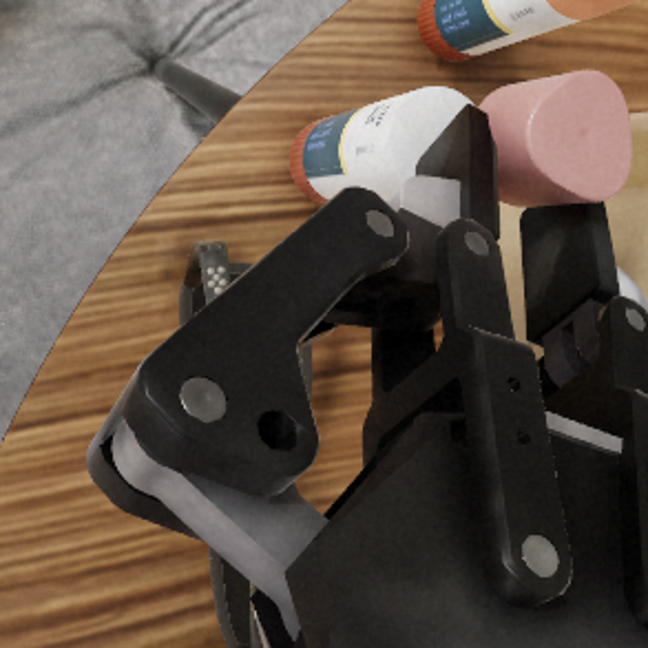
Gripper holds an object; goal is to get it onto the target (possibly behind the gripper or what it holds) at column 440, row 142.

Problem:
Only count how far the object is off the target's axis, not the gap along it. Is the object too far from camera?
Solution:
Yes

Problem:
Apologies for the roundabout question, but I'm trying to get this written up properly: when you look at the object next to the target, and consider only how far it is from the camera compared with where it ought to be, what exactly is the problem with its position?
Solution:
It's too far from the camera
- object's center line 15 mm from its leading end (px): (560, 139)
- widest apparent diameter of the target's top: 114 px
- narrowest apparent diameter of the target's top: 100 px
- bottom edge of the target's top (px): (448, 199)
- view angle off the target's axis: 27 deg
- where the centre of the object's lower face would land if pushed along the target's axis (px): (480, 151)
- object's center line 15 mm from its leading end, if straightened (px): (560, 140)
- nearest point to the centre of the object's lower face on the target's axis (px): (479, 135)
